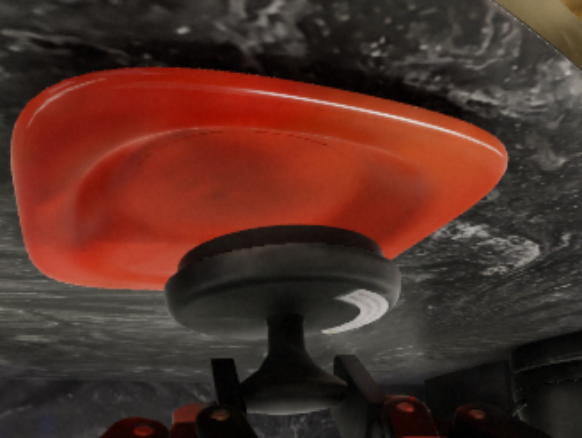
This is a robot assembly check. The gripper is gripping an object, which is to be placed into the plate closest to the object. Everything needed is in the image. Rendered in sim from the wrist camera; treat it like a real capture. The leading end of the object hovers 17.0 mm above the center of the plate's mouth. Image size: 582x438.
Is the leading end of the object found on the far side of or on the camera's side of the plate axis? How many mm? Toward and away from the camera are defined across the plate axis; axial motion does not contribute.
7.2 mm to the camera's side

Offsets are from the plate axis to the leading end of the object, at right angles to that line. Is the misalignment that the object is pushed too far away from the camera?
No

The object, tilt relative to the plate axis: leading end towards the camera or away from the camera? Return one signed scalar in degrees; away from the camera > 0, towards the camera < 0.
1
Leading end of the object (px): (280,267)
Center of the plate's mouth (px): (241,230)
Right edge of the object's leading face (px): (381,261)
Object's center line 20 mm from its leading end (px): (285,327)
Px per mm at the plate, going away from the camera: 1.1
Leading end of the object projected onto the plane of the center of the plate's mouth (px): (275,219)
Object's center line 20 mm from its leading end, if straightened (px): (286,327)
